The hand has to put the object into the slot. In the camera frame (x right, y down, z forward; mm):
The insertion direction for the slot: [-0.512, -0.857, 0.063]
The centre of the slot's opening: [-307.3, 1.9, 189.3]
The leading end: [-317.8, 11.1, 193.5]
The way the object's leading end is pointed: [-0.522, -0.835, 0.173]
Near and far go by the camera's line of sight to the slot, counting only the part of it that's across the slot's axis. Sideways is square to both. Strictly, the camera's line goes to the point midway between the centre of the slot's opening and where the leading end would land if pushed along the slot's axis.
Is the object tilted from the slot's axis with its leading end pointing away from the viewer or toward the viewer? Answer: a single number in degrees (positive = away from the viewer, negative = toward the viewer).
+5
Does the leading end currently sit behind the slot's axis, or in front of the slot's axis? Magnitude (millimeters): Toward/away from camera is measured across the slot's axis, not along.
14 mm behind
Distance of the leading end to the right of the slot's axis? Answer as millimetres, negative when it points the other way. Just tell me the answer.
-4
